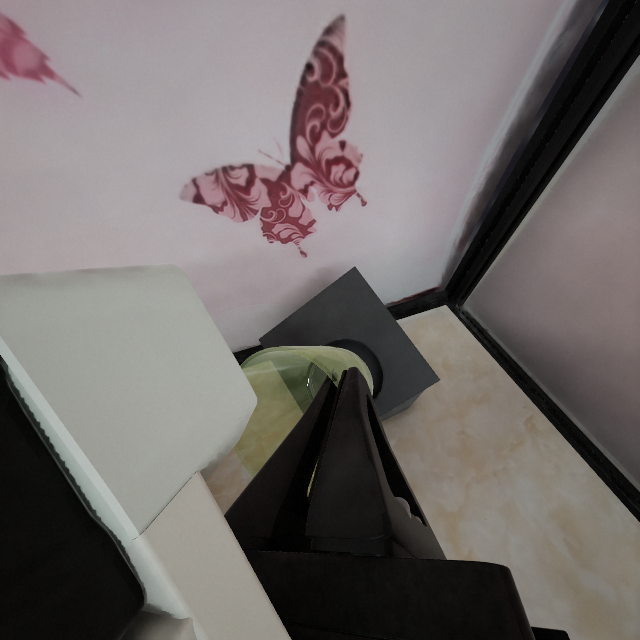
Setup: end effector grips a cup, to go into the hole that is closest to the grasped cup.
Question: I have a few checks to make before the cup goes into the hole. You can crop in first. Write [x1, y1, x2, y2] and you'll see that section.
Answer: [220, 300, 380, 460]
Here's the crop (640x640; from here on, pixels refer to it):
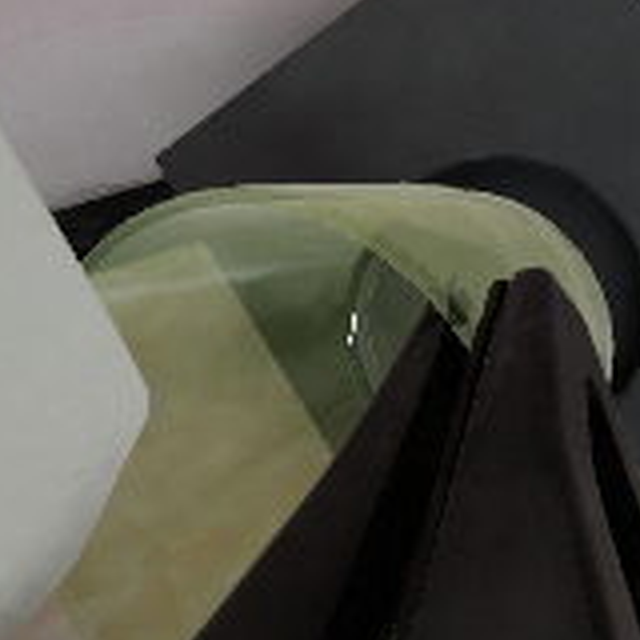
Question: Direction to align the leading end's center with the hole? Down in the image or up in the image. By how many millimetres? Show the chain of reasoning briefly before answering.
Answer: Leading end at (474, 330), hole at (501, 302)
Gap along the axis ≈ 8.1 mm
Pushed straight in, it lands at (481, 323)
Its miss has a component of 22.2 px down in the image
Scale that way ≈ 4.42 px/mm
Offset = 22.2 / 4.42 = 5.0 mm
Final answer: Up, 5.0 mm
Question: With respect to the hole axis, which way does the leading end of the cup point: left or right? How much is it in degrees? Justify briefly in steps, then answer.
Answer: Leading end at (474, 330)
50 mm back along its center line: (375, 401)
If it were straight, that would be at (419, 385)
The difference has a component of 45.2 px left
At about 5.56 px/mm, that's 45.2 / 5.56 = 8.1 mm
Its tail end leans asin(8.1 / 50) = 9° that way, so its leading end points right
Final answer: Right, 9°
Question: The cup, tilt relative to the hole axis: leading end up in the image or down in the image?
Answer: Up
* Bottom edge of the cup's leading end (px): (478, 469)
